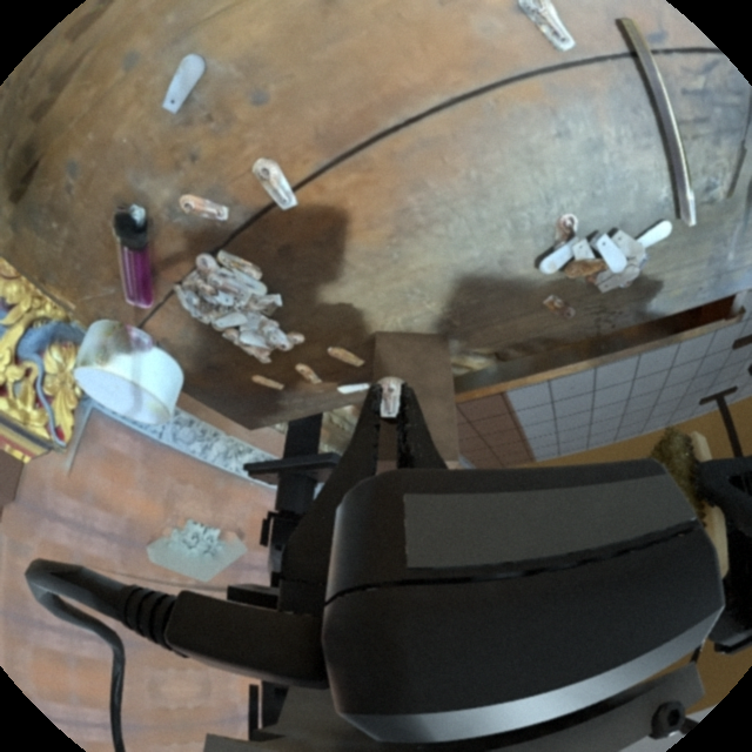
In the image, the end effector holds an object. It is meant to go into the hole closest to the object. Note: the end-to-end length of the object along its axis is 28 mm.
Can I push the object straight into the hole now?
Not yet. Tilt the object's rear end 7° towards the camera, pivoting on its leading end. Move the object 2.3 mm right and 9.4 mm away from the camera. Then slide it straight in.
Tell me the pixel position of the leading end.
[388, 416]
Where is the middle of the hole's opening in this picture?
[392, 420]
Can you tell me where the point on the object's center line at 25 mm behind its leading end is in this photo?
[391, 382]
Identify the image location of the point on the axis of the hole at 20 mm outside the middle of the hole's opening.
[395, 403]
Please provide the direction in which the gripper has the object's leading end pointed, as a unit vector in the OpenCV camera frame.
[-0.01, 0.63, 0.78]
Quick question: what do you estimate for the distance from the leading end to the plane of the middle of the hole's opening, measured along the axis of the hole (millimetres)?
24.4 mm
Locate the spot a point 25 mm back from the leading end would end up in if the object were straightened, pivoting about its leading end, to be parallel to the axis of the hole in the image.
[391, 388]
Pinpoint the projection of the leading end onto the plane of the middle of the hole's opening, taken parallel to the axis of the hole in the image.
[386, 435]
